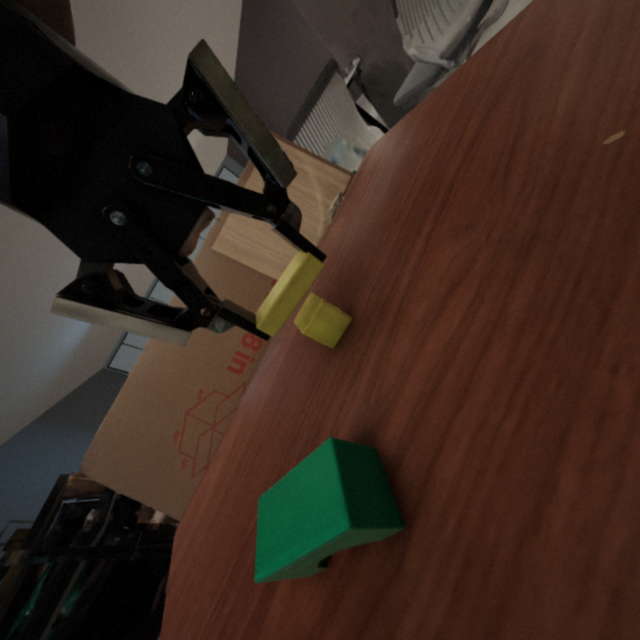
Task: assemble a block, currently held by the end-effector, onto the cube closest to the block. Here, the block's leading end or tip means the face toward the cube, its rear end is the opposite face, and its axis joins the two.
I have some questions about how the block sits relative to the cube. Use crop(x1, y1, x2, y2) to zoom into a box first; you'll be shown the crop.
crop(230, 210, 370, 350)
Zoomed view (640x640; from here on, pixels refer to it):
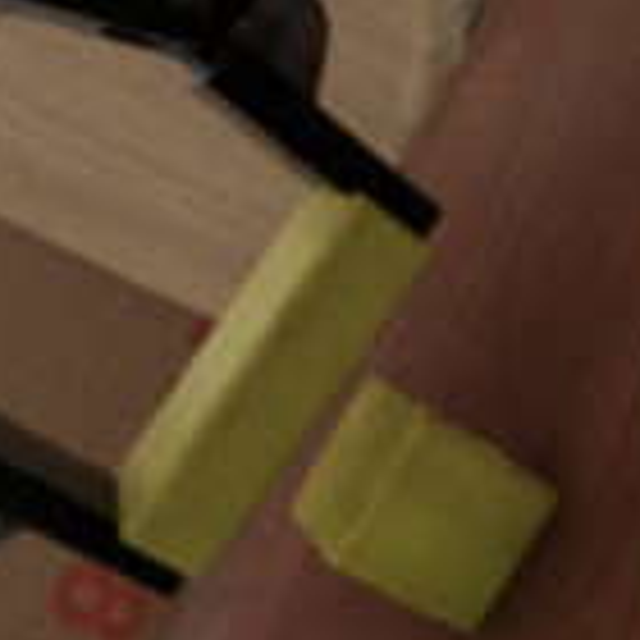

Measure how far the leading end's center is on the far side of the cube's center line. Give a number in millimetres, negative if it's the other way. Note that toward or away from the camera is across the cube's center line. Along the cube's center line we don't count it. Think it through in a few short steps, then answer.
Leading end at [300, 399], cube at [349, 464]
Gap along the axis ≈ 14.2 mm
Pushed straight on, it lands at [370, 440]
Its miss has a component of 6.6 px toward the camera
Scale that way ≈ 2.34 px/mm
Offset = 6.6 / 2.34 = 2.8 mm
Answer: -2.8

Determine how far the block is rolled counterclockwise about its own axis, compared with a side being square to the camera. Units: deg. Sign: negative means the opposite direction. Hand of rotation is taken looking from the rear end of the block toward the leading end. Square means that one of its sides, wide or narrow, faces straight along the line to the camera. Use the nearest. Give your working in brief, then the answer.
Across its leading end, its midline runs from [193, 550] to [410, 243]
Square to the camera, that would run from [196, 556] to [405, 242]
So it's rolled about 5° clockwise
Answer: -5

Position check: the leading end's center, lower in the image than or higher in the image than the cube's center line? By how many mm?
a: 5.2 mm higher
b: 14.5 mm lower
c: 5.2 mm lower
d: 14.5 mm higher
a

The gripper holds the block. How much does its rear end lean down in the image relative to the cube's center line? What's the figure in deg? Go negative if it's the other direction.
-4

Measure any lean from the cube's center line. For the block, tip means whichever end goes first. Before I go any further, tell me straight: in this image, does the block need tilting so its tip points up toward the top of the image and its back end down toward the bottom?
Yes
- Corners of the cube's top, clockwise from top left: [367, 374], [426, 408], [329, 569], [284, 512]
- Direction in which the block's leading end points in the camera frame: [0.75, 0.49, 0.44]
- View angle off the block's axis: 72 degrees
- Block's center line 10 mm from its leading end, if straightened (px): [246, 369]
